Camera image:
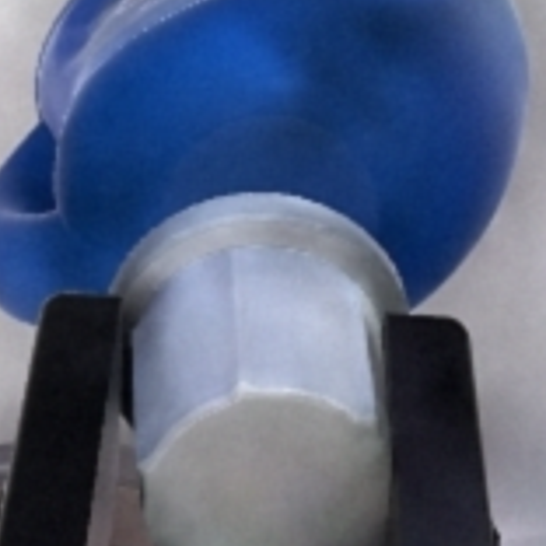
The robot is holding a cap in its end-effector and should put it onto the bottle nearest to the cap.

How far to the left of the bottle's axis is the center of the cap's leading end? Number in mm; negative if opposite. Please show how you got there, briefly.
Leading end at [255, 325], bottle at [266, 219]
Gap along the axis ≈ 33.1 mm
Pushed straight on, it lands at [266, 204]
Its miss has a component of 1.7 px to the left
Scale that way ≈ 9.56 px/mm
Offset = 1.7 / 9.56 = 0.2 mm
Answer: +0.2
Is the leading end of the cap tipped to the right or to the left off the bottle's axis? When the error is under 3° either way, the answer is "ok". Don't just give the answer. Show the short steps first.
Leading end at [255, 325]
20 mm back along its center line: [268, 470]
If it were straight, that would be at [246, 428]
The difference has a component of 25.8 px to the right
At about 13.44 px/mm, that's 25.8 / 13.44 = 1.9 mm
Its rear end leans asin(1.9 / 20) = 5° that way, so its leading end points to the left
Answer: Left
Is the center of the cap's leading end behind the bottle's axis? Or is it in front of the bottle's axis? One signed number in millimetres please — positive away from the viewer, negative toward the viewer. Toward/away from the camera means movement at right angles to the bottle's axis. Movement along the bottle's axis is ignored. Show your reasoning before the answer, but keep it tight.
Leading end at [255, 325], bottle at [266, 219]
Gap along the axis ≈ 33.1 mm
Pushed straight on, it lands at [266, 204]
Its miss has a component of 14.7 px toward the viewer
Scale that way ≈ 9.13 px/mm
Offset = 14.7 / 9.13 = 1.6 mm
Answer: -1.6
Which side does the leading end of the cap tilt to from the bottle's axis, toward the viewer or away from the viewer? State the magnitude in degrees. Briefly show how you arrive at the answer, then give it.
If it were straight, the cap would be seen about 22° from end-on
It's seen about 32° from end-on
Its rear end leans 32 - 22 = 10° away from the viewer, so its leading end points toward the viewer
Answer: 10° toward
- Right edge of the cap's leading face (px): [407, 332]
